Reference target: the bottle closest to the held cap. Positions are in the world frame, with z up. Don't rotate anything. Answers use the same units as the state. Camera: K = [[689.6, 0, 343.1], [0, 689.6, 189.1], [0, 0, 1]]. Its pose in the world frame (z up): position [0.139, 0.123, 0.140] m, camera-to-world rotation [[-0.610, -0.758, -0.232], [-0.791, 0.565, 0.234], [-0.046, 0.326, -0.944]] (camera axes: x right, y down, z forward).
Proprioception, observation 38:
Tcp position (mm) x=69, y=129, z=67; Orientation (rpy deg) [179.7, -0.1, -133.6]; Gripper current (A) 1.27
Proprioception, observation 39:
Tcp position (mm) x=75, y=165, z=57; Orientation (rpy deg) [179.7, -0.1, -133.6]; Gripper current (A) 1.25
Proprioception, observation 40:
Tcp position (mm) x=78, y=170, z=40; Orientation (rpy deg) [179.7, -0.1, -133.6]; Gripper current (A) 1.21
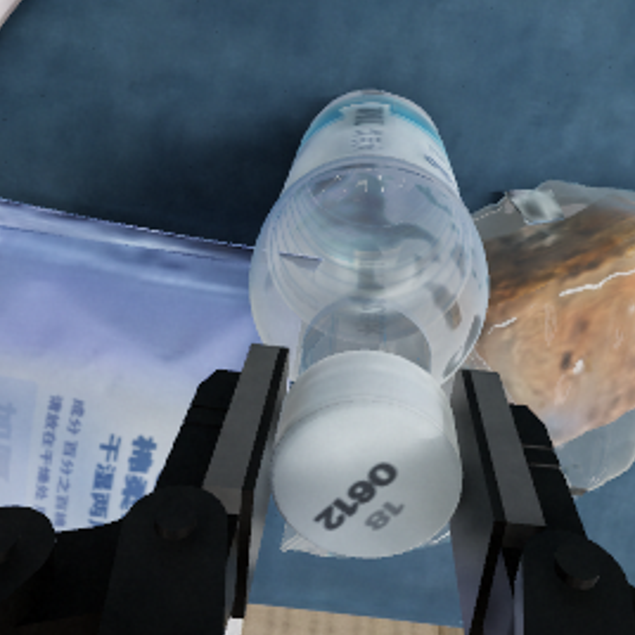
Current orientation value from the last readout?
[179.7, -0.1, -133.6]

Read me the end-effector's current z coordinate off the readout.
40

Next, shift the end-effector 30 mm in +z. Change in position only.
x=0, y=0, z=30

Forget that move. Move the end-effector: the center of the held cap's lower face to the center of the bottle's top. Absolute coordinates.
x=80, y=169, z=37
